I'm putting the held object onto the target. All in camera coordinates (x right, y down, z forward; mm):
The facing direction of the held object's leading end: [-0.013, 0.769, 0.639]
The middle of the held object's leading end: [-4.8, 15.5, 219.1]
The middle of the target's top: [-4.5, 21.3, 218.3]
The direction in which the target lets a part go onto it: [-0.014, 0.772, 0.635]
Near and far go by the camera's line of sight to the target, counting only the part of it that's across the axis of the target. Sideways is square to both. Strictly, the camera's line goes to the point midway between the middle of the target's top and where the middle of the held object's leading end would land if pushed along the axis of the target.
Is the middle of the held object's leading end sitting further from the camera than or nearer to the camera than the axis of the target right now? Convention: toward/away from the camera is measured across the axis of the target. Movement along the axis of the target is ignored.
Further
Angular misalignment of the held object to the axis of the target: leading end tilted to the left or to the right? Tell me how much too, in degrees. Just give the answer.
0°
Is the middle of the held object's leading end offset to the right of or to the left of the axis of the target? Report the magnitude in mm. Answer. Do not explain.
Left, 0.3 mm
